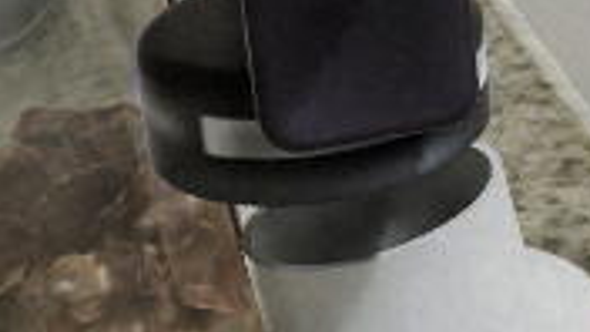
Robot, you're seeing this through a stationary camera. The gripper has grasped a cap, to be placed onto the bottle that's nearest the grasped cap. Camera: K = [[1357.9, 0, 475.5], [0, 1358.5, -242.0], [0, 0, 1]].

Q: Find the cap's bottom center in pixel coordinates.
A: (321, 126)
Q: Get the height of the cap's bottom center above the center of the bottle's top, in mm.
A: 9.5 mm
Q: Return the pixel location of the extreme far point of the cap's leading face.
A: (307, 65)
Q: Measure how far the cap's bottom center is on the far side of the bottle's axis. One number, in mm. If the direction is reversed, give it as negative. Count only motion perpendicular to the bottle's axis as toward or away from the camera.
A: 2.3
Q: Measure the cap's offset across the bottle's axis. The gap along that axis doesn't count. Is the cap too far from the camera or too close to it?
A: Too far from the camera, by 2.3 mm.
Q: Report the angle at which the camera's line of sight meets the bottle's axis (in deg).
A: 67.5°
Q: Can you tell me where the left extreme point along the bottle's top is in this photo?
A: (239, 243)
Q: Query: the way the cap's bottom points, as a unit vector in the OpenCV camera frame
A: [0.08, 0.98, 0.16]
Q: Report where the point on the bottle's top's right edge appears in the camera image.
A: (500, 155)
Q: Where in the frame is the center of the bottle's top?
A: (372, 198)
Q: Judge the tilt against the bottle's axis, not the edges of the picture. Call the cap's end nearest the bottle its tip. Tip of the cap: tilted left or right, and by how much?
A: Left by 9.3°
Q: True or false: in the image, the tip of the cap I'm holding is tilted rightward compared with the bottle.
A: False
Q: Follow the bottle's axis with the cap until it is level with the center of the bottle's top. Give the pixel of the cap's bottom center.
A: (342, 200)
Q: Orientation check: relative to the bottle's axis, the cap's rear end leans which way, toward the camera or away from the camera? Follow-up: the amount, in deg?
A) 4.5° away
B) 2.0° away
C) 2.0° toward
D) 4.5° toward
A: D
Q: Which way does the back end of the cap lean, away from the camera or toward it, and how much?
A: Toward the camera, 4.5 degrees.
